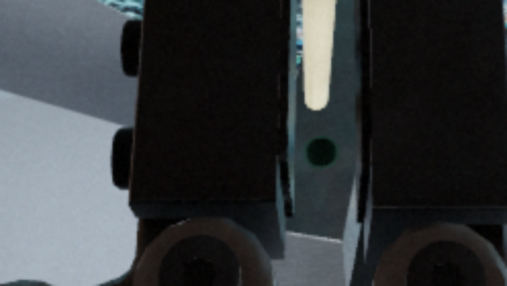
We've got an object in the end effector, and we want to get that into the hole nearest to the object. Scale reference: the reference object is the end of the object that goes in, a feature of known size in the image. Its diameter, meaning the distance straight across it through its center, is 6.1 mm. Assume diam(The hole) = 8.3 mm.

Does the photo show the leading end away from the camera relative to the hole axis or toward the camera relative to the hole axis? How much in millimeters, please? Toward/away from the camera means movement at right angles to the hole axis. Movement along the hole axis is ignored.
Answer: 2.1 mm away
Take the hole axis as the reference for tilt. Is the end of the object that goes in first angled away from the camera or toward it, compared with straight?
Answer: away
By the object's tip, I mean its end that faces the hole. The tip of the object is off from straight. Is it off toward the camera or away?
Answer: away
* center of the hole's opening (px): (321, 152)
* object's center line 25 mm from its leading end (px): (317, 73)
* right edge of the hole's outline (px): (336, 150)
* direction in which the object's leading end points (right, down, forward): [-0.07, 0.33, 0.94]
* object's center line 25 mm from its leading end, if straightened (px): (311, 54)
